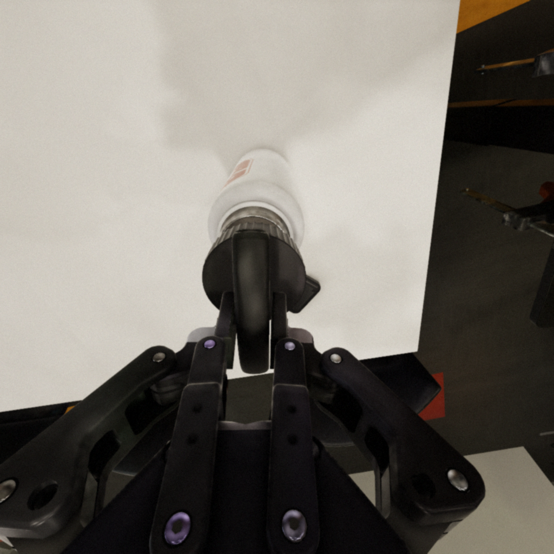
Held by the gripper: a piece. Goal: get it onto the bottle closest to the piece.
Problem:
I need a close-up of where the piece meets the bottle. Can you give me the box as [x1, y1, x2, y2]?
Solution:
[160, 170, 380, 390]
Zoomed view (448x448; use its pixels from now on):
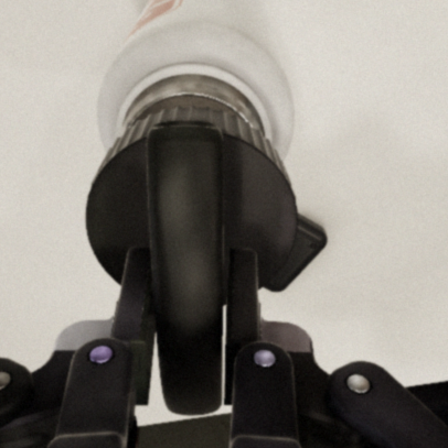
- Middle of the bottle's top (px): (191, 160)
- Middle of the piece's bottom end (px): (194, 196)
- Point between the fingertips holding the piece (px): (192, 276)
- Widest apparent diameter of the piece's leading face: 190 px
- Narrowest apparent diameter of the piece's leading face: 166 px
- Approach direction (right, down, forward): [-0.01, -0.55, 0.83]
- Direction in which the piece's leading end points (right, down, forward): [-0.05, -0.51, 0.86]

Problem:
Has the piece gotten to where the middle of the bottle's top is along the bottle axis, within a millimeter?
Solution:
No
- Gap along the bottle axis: 26.8 mm

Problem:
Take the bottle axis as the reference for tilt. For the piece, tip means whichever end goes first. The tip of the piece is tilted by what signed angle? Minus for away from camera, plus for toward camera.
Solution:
-3°

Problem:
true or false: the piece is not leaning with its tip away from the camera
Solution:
false

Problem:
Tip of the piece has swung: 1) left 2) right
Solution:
1

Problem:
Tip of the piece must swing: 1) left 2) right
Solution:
2
